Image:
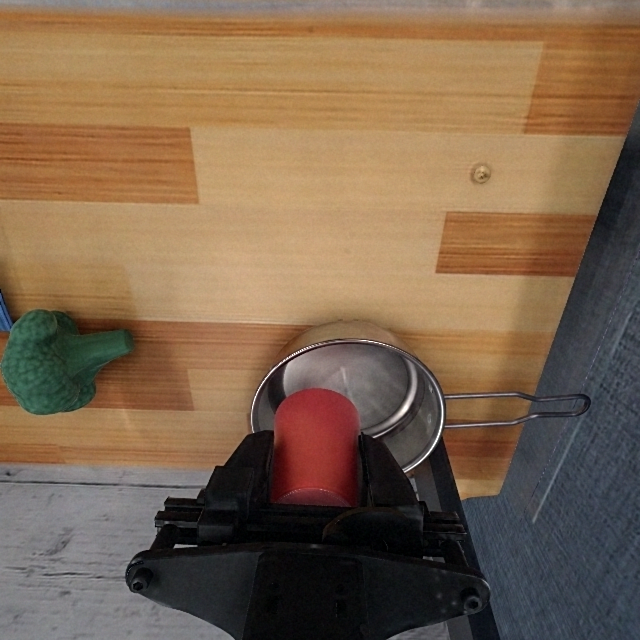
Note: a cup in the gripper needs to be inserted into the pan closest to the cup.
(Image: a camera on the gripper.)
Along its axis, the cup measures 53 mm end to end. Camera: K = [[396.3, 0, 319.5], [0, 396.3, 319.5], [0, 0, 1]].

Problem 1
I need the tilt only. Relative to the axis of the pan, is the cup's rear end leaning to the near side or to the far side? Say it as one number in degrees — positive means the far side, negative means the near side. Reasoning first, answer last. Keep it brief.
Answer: If it were straight, the cup would be seen about 43° from end-on
It's seen about 41° from end-on
Its rear end leans 43 - 41 = 2° to the near side, so its leading end points to the far side
So: -2
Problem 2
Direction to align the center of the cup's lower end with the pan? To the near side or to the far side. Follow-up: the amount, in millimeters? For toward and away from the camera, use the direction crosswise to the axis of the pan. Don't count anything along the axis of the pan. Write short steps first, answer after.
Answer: Leading end at (317, 422), pan at (347, 420)
Gap along the axis ≈ 1.7 mm
Pushed straight in, it lands at (317, 420)
Its miss has a component of 0.7 px to the near side
Scale that way ≈ 1.52 px/mm
Offset = 0.7 / 1.52 = 0.5 mm
So: 0.5 mm to the far side
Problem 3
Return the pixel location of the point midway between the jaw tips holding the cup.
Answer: (315, 453)
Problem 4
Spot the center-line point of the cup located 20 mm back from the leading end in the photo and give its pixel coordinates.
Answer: (315, 453)
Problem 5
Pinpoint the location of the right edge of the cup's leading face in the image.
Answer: (360, 422)
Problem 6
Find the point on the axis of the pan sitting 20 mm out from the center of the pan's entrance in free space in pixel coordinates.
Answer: (349, 452)
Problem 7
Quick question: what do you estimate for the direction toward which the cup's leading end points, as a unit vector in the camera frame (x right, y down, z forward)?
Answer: [0.03, -0.45, 0.90]
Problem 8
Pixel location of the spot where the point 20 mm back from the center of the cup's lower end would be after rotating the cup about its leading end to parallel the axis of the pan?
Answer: (316, 454)
